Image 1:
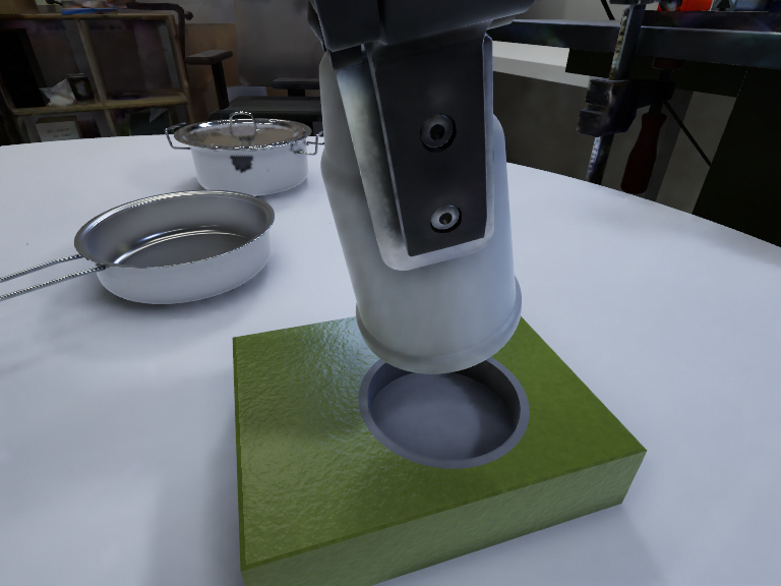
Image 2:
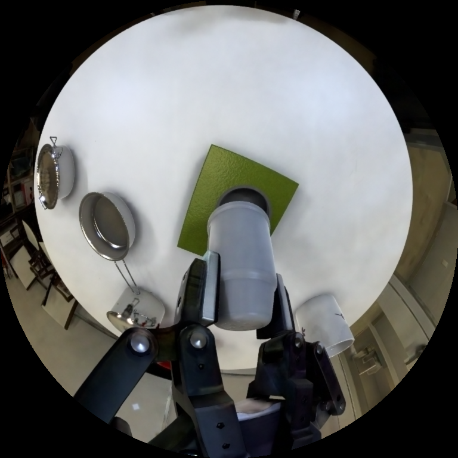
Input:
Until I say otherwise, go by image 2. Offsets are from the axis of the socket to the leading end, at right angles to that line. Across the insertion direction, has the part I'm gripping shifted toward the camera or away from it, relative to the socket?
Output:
It has shifted toward the camera.
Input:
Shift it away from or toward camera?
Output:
Away
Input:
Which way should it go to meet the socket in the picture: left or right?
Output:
Right
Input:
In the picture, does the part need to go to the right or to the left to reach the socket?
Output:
It needs to go to the right.
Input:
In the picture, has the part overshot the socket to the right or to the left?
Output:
It has overshot to the left.
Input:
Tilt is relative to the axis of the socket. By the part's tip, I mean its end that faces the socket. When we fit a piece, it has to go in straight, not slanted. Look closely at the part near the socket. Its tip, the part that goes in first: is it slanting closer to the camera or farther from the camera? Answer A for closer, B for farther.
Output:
A
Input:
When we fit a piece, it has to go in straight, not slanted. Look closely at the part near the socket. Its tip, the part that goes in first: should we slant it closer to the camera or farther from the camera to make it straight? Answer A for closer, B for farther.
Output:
B
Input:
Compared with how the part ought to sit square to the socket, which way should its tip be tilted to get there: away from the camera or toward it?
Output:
Away from the camera
